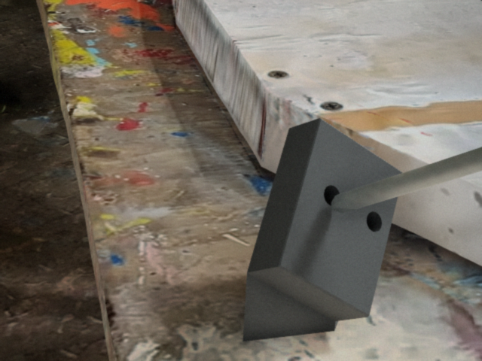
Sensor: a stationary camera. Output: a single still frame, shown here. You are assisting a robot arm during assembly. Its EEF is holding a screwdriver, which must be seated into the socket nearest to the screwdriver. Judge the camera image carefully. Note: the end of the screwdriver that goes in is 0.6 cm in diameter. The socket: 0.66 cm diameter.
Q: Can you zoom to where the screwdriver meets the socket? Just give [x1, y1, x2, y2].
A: [310, 150, 410, 250]
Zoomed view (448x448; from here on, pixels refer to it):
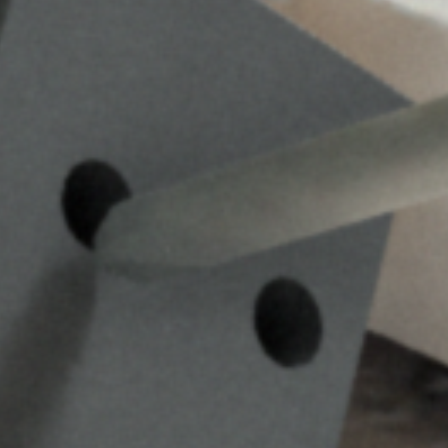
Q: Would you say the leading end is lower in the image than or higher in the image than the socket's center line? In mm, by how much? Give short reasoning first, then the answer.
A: Leading end at (101, 253), socket at (97, 206)
Gap along the axis ≈ 1.5 mm
Pushed straight in, it lands at (86, 256)
Its miss has a component of 46.6 px down in the image
Scale that way ≈ 14.53 px/mm
Offset = 46.6 / 14.53 = 3.2 mm
Answer: Lower, 3.2 mm
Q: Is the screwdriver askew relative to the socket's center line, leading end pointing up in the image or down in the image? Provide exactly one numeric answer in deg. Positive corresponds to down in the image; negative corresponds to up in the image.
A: 2
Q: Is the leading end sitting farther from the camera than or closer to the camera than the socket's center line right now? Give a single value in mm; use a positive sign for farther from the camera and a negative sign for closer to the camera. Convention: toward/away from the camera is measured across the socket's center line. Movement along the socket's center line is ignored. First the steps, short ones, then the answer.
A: Leading end at (101, 253), socket at (97, 206)
Gap along the axis ≈ 1.5 mm
Pushed straight in, it lands at (86, 256)
Its miss has a component of 23.2 px closer to the camera
Scale that way ≈ 10.77 px/mm
Offset = 23.2 / 10.77 = 2.2 mm
Answer: -2.2
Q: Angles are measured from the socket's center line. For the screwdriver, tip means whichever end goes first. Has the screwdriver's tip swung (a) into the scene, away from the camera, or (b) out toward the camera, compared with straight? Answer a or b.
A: a
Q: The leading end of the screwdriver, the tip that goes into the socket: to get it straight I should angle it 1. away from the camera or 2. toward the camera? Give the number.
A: 2
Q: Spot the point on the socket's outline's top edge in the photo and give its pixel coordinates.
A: (86, 159)
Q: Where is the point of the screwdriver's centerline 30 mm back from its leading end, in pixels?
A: (386, 163)
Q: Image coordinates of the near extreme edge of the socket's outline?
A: (63, 214)
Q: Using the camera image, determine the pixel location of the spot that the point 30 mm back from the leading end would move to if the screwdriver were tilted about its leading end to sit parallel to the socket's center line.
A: (413, 177)
